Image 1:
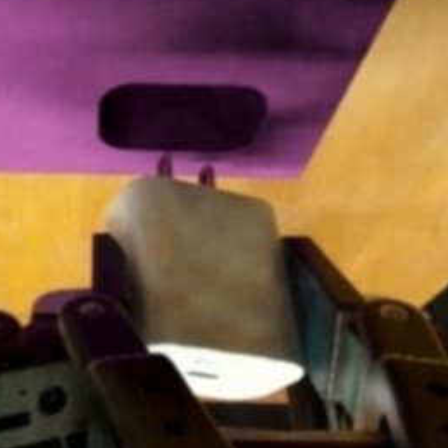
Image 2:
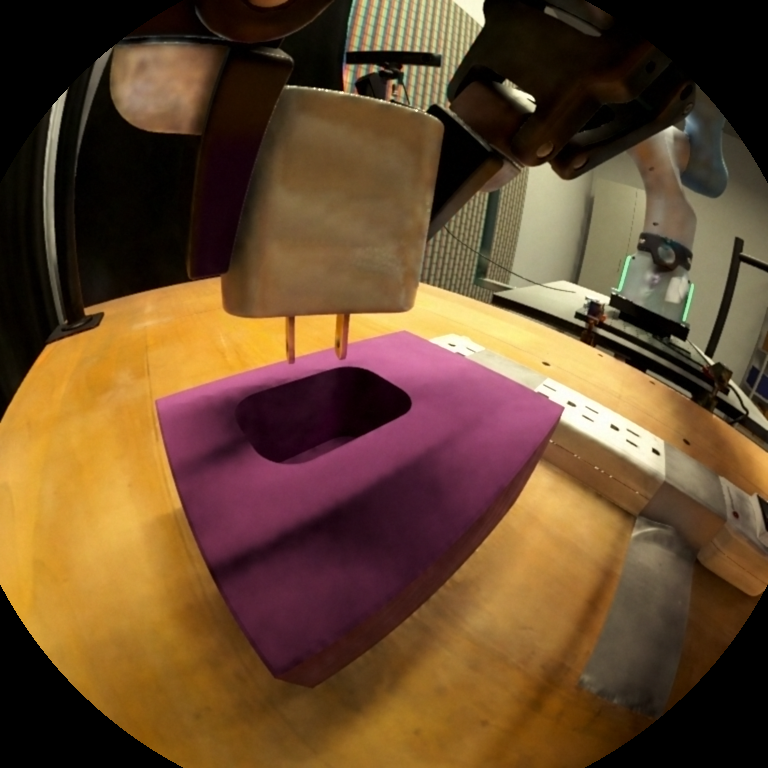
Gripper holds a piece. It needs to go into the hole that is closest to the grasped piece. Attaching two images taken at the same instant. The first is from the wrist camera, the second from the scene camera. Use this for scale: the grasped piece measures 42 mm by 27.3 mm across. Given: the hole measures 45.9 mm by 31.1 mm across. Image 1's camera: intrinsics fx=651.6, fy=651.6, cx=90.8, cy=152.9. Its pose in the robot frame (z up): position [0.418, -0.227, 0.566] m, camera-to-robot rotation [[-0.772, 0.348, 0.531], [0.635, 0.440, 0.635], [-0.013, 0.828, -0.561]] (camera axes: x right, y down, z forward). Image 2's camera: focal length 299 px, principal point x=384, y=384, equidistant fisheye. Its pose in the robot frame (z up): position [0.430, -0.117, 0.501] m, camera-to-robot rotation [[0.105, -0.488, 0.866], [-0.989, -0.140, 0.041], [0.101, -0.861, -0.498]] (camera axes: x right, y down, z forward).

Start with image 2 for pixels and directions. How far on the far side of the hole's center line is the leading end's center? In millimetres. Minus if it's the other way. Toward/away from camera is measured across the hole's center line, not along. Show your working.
Image 2: leading end at x=315, y=359, hole at x=325, y=404
Image 1: leading end at x=184, y=162, hole at x=179, y=120
Let g be the gap along the axis, d the offset away from image 2's camera, and s the offset to the right in image 2
s ≈ -2.4 mm
In image 2 it looks 11.2 mm out along the axis: 0.83 g + 0.56 d + 0.01 s = 11.2
In image 1 it looks 0.3 mm across the axis (right is positive): -0.68 d - 0.73 s = 0.3
Solving: g = 12.1 mm, d = 2.1 mm
Answer: 2.1
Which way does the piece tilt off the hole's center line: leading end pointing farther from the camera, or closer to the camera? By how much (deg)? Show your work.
Leading end at x=315, y=359
50 mm back along its center line: x=332, y=146
If it were straight, that would be at x=326, y=147
The difference has a component of 1.7 px closer to the camera
At about 1.11 px/mm, that's 1.7 / 1.11 = 1.5 mm
Its rear end leans asin(1.5 / 50) = 2° that way, so its leading end points farther from the camera
Answer: 2° farther
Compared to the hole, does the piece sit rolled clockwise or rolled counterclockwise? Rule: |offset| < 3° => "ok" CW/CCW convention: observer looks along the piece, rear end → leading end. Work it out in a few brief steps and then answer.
Across its leading end, its midline runs from x=287, y=361 to x=342, y=356
Matched to the hole, that would run from x=290, y=366 to x=338, y=352
So it's rolled about 20° clockwise
Answer: Clockwise
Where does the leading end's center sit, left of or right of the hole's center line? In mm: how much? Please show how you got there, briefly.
Leading end at x=315, y=359, hole at x=325, y=404
Gap along the axis ≈ 12.2 mm
Pushed straight in, it lands at x=316, y=399
Its miss has a component of 9.0 px left
Scale that way ≈ 3.73 px/mm
Offset = 9.0 / 3.73 = 2.4 mm
Answer: 2.4 mm left
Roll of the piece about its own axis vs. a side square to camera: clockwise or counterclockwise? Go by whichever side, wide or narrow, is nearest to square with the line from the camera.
Counterclockwise
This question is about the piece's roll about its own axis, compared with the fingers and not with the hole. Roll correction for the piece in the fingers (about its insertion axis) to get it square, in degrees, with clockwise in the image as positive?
-20°
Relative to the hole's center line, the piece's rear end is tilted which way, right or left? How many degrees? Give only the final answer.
1° right
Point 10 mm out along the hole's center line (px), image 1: x=182, y=149
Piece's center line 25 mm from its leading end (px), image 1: x=191, y=244
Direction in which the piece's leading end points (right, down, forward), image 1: [0.02, -0.81, 0.59]
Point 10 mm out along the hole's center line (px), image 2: x=325, y=370
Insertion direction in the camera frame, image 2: [-0.10, 0.86, 0.50]
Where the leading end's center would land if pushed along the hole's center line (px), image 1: x=181, y=126
